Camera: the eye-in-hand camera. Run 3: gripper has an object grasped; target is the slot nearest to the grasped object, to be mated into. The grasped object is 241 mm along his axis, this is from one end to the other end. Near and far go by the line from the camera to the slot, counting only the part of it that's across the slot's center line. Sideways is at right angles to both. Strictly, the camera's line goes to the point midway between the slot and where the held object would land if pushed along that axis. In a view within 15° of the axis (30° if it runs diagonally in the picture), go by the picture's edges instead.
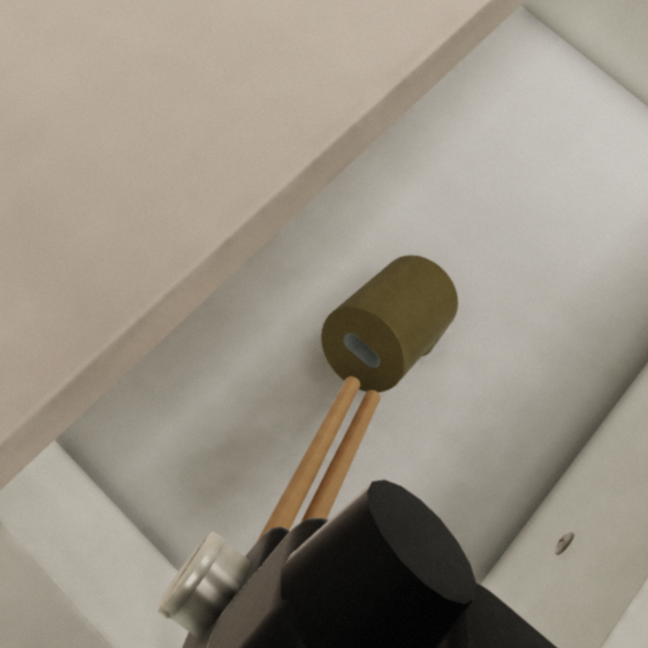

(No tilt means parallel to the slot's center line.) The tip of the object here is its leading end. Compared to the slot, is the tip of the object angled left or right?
Left.
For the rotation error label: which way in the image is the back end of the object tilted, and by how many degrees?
Right, 11.7°
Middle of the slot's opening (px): (361, 350)
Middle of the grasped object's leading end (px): (363, 387)
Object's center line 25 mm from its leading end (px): (335, 445)
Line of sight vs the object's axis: 43.6 degrees
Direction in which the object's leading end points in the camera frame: [0.27, -0.43, 0.86]
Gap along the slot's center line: 12.9 mm
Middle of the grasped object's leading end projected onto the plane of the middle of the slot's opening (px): (384, 366)
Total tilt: 12.1 degrees
